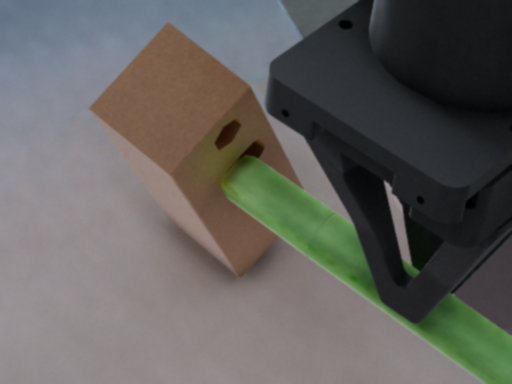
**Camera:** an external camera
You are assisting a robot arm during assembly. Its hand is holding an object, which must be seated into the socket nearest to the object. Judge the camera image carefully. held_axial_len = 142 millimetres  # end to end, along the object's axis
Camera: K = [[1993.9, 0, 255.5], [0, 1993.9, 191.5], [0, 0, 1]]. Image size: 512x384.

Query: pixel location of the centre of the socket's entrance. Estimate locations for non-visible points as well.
[244, 162]

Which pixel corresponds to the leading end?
[233, 171]

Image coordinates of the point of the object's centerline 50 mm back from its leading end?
[353, 257]

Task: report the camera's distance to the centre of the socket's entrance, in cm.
64.2 cm

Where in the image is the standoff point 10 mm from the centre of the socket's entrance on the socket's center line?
[266, 180]

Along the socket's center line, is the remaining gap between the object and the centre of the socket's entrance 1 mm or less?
yes

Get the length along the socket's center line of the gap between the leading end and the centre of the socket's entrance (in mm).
0.7 mm

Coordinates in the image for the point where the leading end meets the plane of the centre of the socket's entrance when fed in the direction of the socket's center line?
[231, 170]

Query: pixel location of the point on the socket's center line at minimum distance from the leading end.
[245, 163]

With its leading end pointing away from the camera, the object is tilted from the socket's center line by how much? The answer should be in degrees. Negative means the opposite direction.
+1

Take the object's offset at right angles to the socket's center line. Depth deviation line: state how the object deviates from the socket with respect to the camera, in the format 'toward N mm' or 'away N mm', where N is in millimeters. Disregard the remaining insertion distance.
toward 4.0 mm
